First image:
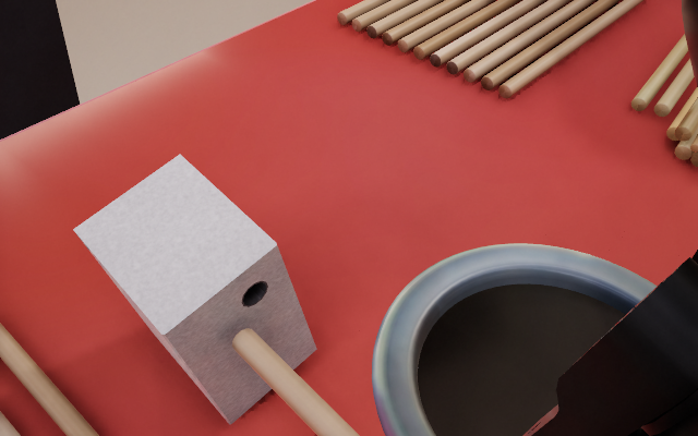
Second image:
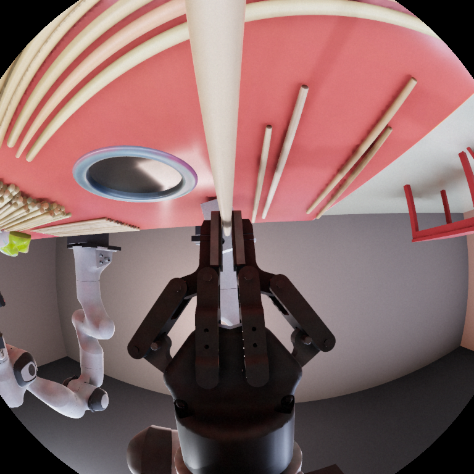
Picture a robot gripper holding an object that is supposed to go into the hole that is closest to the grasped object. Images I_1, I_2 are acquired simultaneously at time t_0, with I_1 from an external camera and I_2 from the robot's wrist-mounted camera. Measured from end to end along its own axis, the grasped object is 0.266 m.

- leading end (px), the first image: [241, 337]
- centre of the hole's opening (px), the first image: [254, 294]
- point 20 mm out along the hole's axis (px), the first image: [304, 343]
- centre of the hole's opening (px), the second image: [220, 241]
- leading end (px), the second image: [227, 233]
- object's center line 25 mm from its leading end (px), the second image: [227, 230]
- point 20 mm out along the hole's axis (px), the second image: [220, 238]
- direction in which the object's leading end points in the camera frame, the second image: [-0.04, 0.08, 1.00]
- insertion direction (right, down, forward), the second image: [-0.05, 0.13, 0.99]
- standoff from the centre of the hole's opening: 4.1 mm
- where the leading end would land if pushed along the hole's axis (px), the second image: [227, 233]
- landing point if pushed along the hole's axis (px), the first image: [232, 327]
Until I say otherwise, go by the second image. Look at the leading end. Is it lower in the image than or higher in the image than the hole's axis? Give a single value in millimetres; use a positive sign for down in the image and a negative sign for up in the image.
-8.4
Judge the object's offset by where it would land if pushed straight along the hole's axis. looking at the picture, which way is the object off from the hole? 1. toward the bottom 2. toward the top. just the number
2
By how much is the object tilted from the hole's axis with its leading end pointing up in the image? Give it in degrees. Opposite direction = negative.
3
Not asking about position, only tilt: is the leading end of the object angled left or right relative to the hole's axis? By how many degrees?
0 deg
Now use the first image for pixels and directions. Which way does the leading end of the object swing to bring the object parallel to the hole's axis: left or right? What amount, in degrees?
2 deg right
